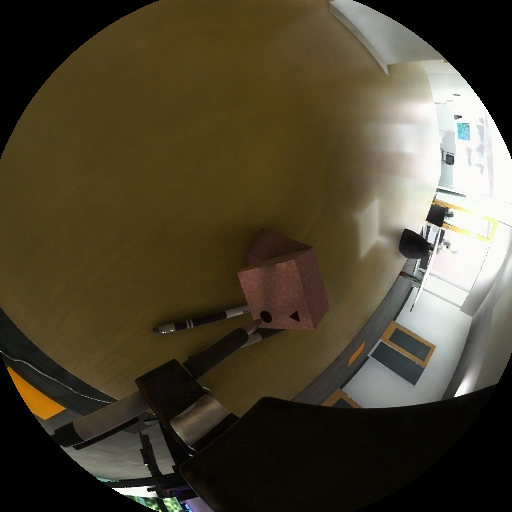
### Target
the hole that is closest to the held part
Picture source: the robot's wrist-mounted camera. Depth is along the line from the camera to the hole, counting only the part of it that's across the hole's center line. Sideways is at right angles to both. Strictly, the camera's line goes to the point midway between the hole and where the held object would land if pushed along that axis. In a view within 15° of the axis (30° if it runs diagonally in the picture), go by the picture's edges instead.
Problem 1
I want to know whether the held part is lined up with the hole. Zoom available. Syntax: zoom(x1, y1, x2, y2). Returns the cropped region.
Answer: zoom(200, 270, 300, 370)
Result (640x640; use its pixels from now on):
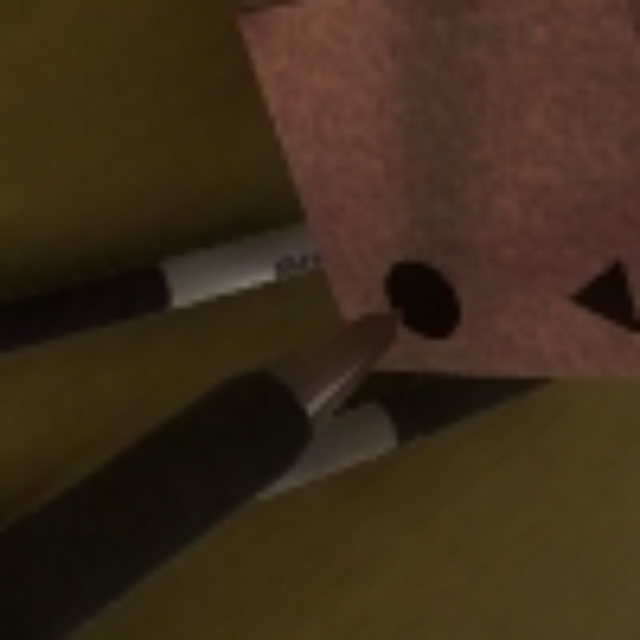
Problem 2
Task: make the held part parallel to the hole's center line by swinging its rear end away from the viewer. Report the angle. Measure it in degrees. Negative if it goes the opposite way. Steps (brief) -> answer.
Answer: If it were straight, the held part would be seen about 49° from end-on
It's seen about 50° from end-on
Its rear end leans 50 - 49 = 1° away from the viewer, so its leading end points toward the viewer
=> -1
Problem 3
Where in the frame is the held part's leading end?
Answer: [400, 312]
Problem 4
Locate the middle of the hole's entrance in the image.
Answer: [422, 300]
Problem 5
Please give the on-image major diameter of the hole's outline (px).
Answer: 91 px
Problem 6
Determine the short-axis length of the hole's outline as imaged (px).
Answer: 61 px
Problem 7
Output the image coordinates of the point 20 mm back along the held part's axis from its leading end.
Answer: [263, 420]
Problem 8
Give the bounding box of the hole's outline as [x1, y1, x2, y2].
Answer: [385, 259, 460, 339]
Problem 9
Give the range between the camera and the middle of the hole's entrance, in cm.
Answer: 12.4 cm
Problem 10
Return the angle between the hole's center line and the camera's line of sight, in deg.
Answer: 48°
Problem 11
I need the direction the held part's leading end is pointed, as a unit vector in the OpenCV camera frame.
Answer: [0.62, -0.25, 0.75]
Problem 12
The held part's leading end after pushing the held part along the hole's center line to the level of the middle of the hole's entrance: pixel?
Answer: [428, 289]
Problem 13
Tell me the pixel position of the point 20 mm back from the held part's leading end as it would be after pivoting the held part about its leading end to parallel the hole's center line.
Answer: [264, 417]
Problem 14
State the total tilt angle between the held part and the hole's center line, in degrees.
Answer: 1°
